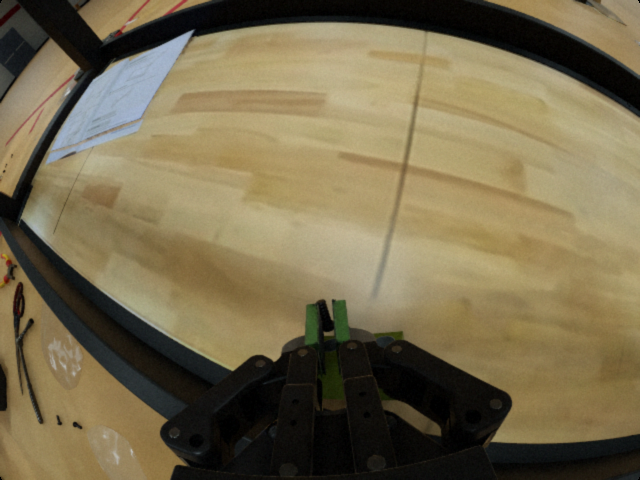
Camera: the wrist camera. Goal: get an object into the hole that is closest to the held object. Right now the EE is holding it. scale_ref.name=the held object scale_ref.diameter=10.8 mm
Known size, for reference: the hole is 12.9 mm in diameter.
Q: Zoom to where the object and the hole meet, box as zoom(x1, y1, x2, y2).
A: zoom(280, 280, 380, 380)
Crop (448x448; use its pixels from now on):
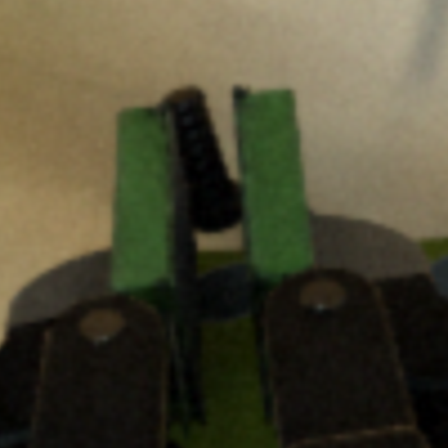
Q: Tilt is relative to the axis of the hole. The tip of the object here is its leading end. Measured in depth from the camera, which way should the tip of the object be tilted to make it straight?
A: Away from the camera
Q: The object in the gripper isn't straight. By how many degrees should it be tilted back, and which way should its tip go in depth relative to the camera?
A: 5°, tip away from the camera
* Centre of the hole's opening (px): (227, 292)
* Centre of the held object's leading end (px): (221, 222)
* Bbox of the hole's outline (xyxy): [184, 264, 272, 320]
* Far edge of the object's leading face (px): (216, 208)
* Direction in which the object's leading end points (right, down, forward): [0.28, 0.95, 0.14]
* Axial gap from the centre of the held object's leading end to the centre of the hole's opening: 11 mm
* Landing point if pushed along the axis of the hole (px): (241, 285)
